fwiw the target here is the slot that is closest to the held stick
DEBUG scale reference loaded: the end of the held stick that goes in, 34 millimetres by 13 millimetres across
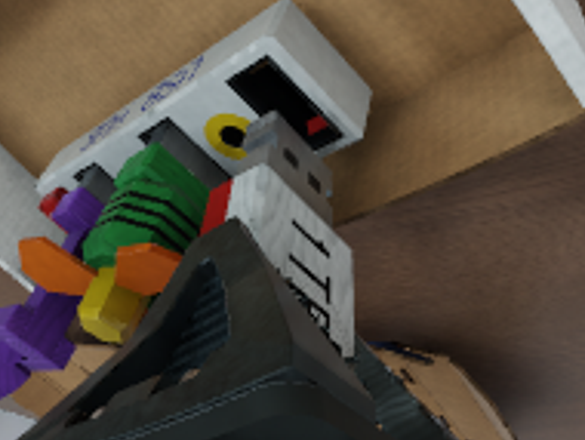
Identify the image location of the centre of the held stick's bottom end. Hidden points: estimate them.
(290, 146)
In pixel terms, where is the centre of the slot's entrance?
(285, 109)
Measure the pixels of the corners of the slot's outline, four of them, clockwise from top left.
(231, 82), (267, 60), (338, 134), (301, 152)
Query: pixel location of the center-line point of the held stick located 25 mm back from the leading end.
(285, 193)
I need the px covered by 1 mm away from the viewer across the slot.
2.1
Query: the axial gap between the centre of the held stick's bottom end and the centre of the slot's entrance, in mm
9.9
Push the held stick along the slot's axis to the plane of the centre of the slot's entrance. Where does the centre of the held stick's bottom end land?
(296, 128)
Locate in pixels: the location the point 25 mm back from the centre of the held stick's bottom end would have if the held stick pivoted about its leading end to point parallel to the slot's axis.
(272, 197)
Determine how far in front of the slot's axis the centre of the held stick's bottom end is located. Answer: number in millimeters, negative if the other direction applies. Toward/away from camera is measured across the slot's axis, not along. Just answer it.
-7.5
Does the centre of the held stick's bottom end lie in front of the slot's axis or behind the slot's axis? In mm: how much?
7.5 mm behind
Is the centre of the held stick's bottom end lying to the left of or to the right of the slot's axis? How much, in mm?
6.1 mm right
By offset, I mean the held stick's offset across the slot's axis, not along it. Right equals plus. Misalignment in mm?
6.1 mm
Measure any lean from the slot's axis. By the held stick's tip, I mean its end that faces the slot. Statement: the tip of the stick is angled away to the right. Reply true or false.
false
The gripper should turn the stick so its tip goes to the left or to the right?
So the tip goes to the right.
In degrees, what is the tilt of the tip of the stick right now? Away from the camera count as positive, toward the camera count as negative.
+8.3°
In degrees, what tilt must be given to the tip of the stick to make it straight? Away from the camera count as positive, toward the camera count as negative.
-8.3°
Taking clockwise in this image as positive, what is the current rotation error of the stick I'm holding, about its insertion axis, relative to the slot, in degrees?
+3.8°
